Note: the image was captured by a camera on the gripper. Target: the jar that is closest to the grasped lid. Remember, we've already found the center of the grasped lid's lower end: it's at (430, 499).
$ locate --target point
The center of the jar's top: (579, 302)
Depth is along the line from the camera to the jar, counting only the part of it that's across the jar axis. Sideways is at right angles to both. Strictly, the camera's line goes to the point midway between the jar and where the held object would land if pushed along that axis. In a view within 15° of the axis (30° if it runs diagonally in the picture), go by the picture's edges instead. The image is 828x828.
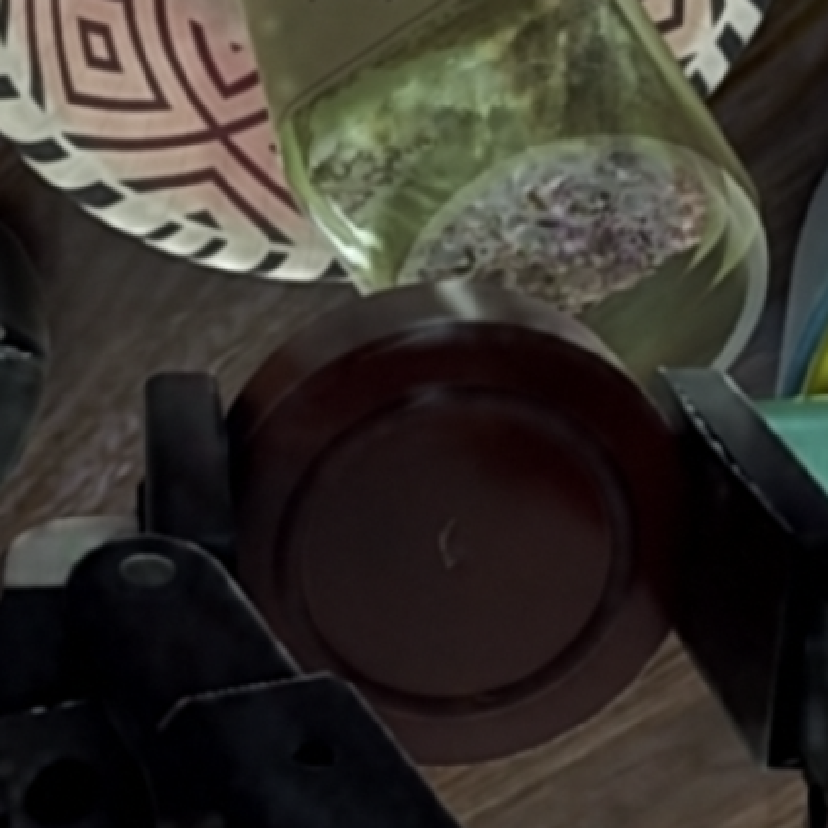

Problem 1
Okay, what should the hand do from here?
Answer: Tilt the grasped lid's rear end 4.1° left and 12.9° farther from the camera, pivoting on its leading end. Shift the grasped lid 21 mm right and 4 mm closer to the camera. Then slide it straight on.
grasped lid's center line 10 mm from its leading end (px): (450, 546)
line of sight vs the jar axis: 36.6°
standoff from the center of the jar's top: 16 mm
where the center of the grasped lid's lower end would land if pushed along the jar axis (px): (401, 404)
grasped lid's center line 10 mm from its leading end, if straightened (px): (451, 567)
